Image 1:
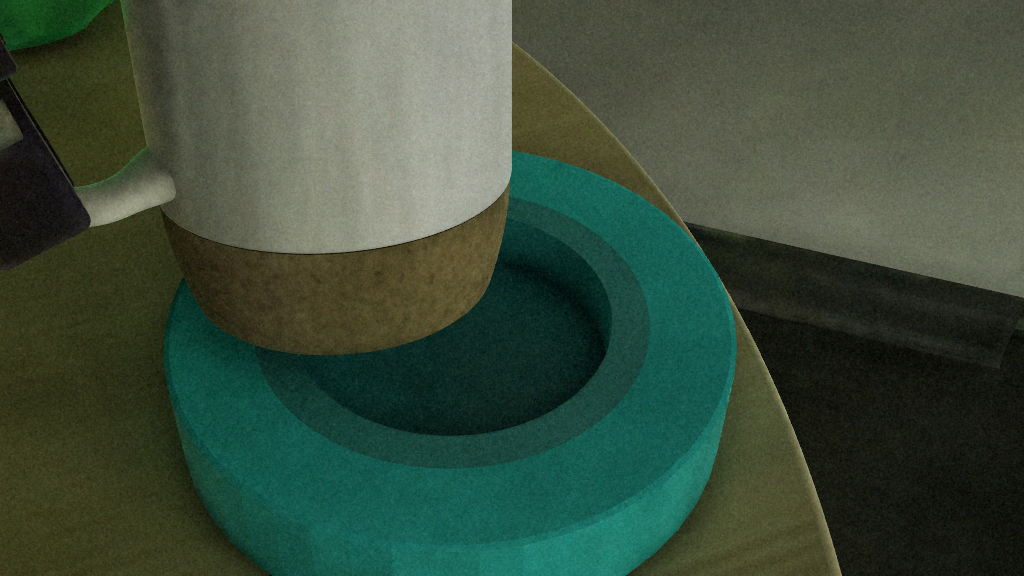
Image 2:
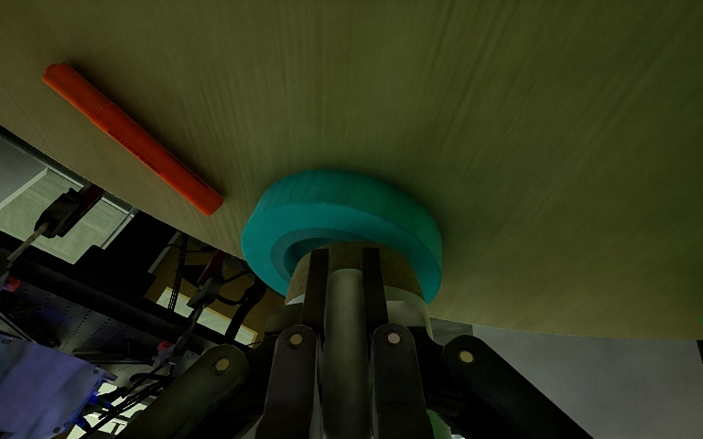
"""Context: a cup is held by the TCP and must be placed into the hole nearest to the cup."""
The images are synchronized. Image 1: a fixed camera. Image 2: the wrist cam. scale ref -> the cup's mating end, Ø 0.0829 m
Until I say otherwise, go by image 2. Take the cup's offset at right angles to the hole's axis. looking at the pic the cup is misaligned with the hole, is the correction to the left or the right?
to the left
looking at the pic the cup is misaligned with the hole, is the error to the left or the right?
to the right
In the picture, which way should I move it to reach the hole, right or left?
left
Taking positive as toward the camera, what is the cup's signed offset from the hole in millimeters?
+26 mm
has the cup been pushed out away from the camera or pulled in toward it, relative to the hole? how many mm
pulled in toward the camera, 26 mm
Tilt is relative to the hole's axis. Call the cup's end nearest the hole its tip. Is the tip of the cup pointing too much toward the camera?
Yes
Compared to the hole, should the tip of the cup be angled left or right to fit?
Right.
